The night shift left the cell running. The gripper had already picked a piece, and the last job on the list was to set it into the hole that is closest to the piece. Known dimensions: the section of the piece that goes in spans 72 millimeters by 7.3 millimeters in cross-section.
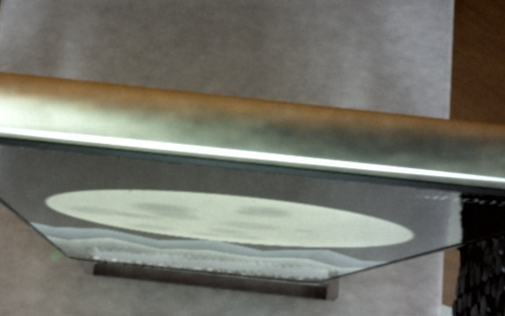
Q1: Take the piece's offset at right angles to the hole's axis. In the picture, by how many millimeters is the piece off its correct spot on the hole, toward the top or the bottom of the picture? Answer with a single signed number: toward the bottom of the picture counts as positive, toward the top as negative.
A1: -3.1 mm
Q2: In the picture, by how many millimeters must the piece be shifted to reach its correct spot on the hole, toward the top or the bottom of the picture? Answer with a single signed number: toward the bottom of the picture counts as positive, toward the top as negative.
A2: +3.1 mm
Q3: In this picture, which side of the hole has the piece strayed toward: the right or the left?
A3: It has strayed toward the left.
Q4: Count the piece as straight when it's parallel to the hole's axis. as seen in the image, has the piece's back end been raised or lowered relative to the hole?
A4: it's been lowered.
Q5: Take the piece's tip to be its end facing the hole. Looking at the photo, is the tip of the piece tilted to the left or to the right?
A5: To the left.
